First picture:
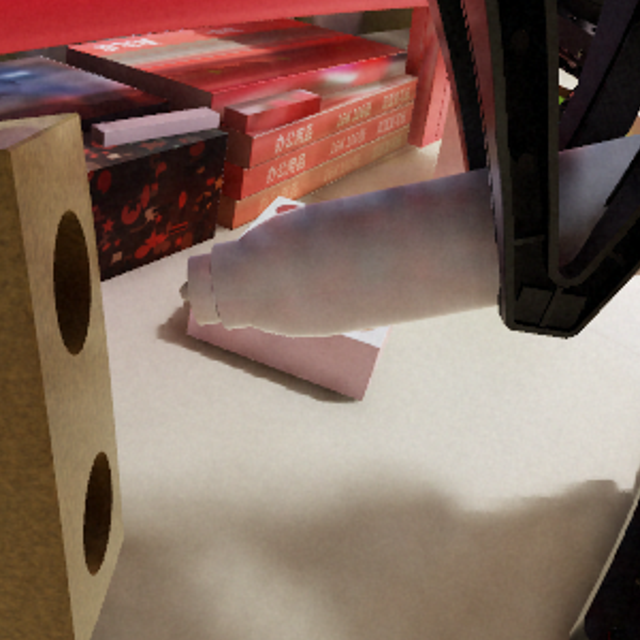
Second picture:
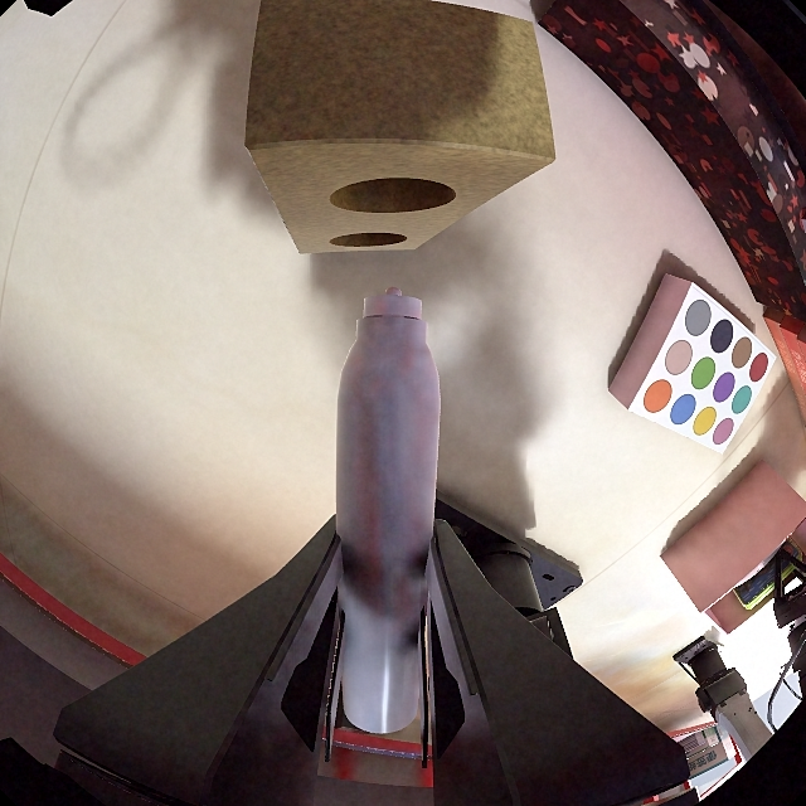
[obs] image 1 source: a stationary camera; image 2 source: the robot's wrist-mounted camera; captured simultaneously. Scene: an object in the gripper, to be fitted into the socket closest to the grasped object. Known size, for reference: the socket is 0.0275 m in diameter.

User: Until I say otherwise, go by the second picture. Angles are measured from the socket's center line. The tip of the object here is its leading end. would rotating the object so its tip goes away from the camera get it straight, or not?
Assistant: no
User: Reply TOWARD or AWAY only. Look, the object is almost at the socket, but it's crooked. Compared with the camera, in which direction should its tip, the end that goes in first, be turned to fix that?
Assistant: TOWARD
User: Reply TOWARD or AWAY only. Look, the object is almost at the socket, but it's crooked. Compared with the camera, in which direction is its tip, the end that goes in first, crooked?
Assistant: AWAY
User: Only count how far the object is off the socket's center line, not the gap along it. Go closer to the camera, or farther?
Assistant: Closer.
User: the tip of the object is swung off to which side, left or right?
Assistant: right
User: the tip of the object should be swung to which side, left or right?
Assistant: left
